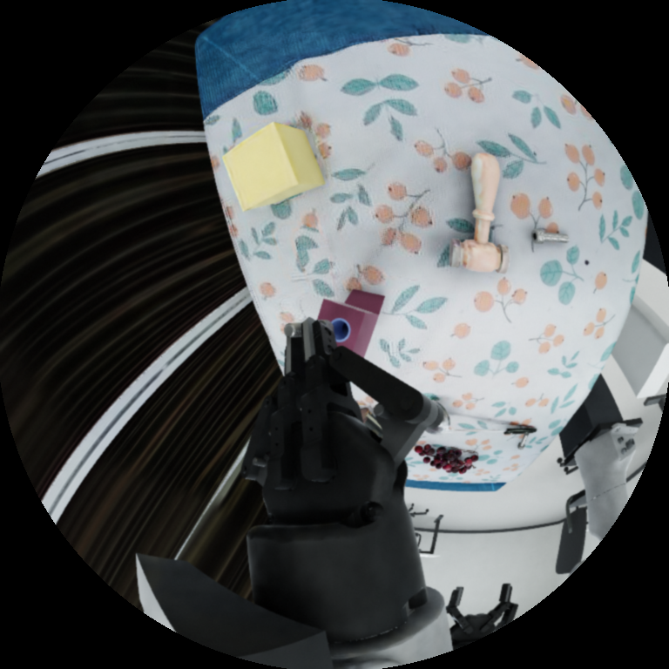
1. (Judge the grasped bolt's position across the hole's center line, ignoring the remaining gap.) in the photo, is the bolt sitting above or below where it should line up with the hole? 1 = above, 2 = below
1
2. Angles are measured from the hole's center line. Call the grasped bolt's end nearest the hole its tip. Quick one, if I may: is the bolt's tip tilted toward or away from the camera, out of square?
Toward
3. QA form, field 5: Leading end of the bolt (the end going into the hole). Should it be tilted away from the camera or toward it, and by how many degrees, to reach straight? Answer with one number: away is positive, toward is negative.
5°
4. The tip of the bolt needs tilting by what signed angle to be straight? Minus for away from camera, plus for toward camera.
-5°
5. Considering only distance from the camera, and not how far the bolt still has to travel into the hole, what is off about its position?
It is too far from the camera
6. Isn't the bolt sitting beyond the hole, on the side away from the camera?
Yes
